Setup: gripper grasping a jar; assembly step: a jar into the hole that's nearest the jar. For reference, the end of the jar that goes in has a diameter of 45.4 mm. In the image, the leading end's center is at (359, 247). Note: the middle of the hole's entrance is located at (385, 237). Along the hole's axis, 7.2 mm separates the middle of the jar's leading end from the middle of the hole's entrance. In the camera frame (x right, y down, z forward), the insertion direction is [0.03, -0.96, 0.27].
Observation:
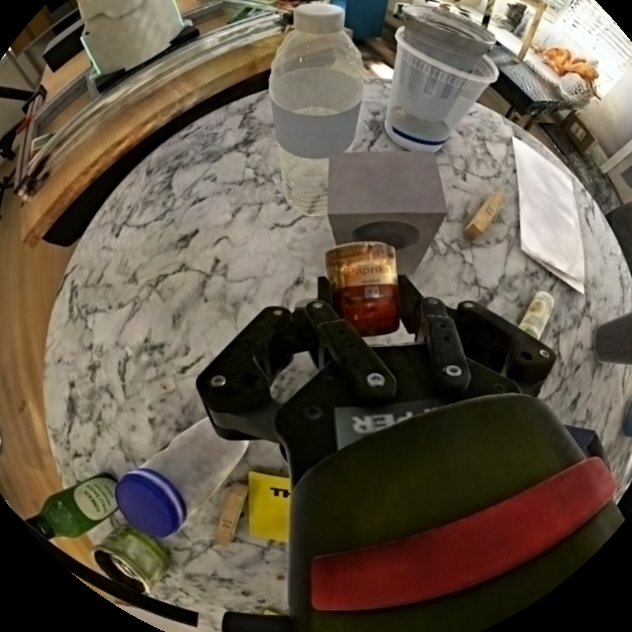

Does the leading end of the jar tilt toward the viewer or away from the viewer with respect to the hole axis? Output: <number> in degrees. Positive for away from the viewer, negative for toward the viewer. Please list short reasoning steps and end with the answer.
If it were straight, the jar would be seen about 68° from end-on
It's seen about 77° from end-on
Its back end leans 77 - 68 = 9° away from the viewer, so its leading end points toward the viewer
Answer: -9
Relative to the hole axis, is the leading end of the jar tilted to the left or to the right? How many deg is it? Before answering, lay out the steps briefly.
Leading end at (359, 247)
50 mm back along its center line: (365, 326)
If it were straight, that would be at (359, 326)
The difference has a component of 6.1 px to the right
At about 1.64 px/mm, that's 6.1 / 1.64 = 3.7 mm
Its back end leans asin(3.7 / 50) = 4° that way, so its leading end points to the left
Answer: Left, 4°
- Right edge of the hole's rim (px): (420, 237)
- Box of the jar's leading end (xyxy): [328, 239, 388, 254]
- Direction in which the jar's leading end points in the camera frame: [-0.07, -0.99, 0.13]
